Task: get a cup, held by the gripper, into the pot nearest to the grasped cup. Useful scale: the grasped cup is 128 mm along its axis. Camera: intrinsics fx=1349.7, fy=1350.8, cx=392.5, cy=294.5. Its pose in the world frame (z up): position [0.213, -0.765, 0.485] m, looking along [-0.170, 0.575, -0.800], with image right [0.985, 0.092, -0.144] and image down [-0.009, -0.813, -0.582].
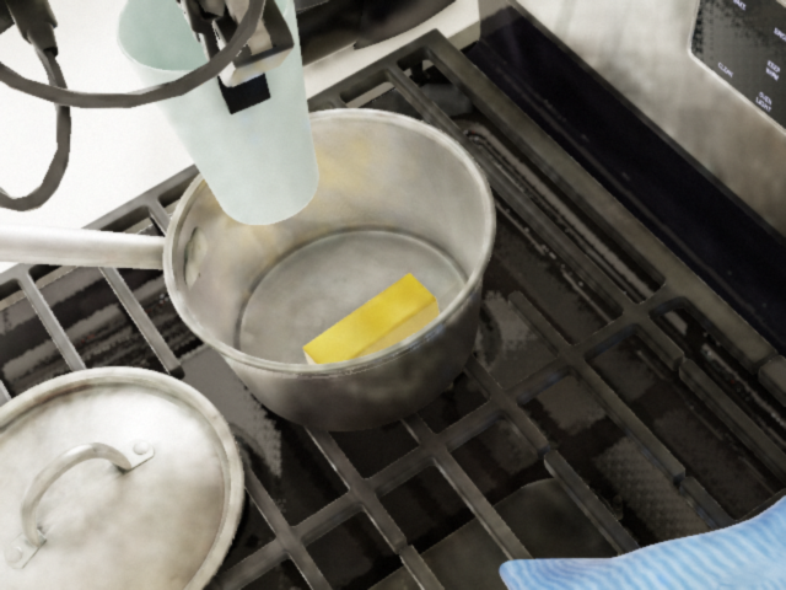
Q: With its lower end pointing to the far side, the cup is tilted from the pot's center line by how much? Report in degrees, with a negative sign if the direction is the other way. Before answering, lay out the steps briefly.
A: If it were straight, the cup would be seen about 43° from end-on
It's seen about 46° from end-on
Its upper end leans 46 - 43 = 3° to the far side, so its lower end points to the near side
Answer: -3
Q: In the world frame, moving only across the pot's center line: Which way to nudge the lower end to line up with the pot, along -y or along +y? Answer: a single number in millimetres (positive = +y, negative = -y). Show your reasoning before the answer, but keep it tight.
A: Move right ≈ 23.6 mm, along [0.93, 0.36, 0.00]
Move to the far side ≈ -12.8 mm, along [-0.36, 0.93, 0.00]
y: 23.6 × 0.36 + -12.8 × 0.93 = -3.4 mm
Answer: -3.4
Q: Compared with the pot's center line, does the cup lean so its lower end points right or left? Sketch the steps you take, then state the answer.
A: Lower end at (270, 188)
50 mm back along its center line: (245, 124)
If it were straight, that would be at (249, 127)
The difference has a component of 2.6 px left
At about 1.89 px/mm, that's 2.6 / 1.89 = 1.4 mm
Its upper end leans asin(1.4 / 50) = 2° that way, so its lower end points right
Answer: right
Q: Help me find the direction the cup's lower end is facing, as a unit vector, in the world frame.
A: [0.05, -0.05, -1.00]
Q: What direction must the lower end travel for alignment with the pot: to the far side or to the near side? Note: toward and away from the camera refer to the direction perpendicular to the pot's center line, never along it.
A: near side
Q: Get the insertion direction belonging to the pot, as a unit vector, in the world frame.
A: [0.00, 0.00, -1.00]
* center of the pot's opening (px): (327, 230)
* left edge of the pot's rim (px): (174, 278)
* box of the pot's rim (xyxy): [172, 114, 486, 364]
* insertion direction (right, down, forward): [0.14, 0.58, 0.80]
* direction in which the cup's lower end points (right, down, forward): [0.19, 0.62, 0.76]
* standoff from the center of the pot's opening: 34.5 mm
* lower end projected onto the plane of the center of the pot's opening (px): (282, 227)
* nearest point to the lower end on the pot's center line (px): (315, 192)
